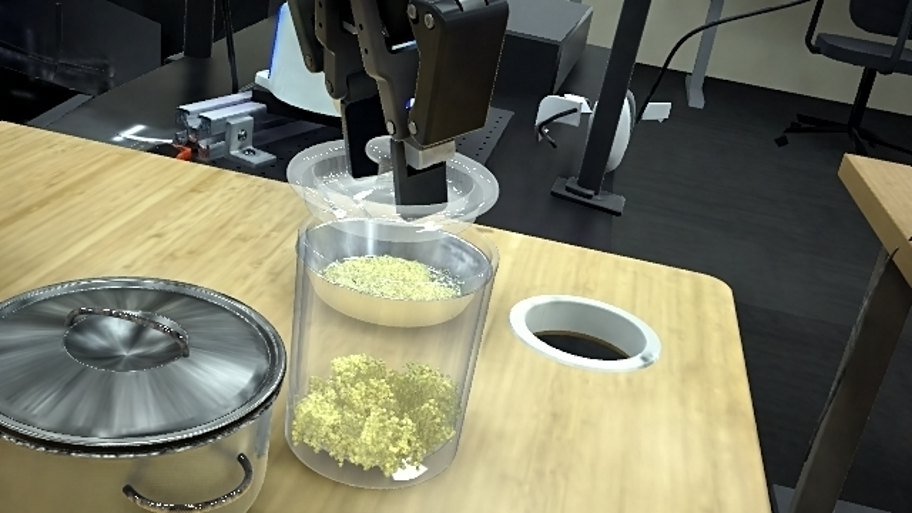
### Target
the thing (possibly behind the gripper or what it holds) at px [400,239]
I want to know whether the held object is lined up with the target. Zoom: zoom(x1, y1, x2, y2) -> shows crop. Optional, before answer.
zoom(220, 100, 560, 440)
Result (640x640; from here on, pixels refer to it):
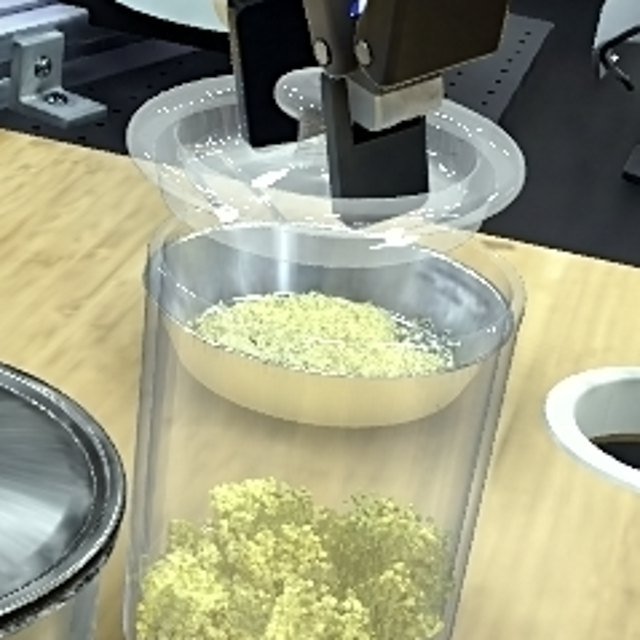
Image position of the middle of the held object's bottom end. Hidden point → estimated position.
[323, 201]
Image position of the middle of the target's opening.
[339, 263]
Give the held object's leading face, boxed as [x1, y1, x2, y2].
[160, 141, 482, 271]
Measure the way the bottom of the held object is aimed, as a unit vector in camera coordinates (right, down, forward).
[-0.11, 0.89, 0.43]
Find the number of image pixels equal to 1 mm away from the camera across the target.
1.7
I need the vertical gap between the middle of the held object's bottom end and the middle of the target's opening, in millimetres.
9.0
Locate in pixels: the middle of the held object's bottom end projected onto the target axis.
[345, 226]
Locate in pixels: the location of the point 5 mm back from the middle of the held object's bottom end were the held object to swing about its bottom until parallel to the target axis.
[326, 181]
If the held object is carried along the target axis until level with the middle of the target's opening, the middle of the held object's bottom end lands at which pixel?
[318, 236]
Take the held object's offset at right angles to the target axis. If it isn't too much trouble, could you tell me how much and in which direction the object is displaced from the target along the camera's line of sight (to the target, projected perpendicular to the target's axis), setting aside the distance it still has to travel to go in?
14.1 mm away from the camera
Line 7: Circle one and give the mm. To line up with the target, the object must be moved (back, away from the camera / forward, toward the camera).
Forward, toward the camera, 14.1 mm
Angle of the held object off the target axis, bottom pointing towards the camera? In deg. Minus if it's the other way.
-3
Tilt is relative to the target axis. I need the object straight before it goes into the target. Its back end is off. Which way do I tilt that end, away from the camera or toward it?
Away from the camera.
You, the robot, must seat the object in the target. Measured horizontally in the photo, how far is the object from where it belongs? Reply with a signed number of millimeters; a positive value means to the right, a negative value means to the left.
-5.8 mm
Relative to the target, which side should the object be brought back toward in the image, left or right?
Right
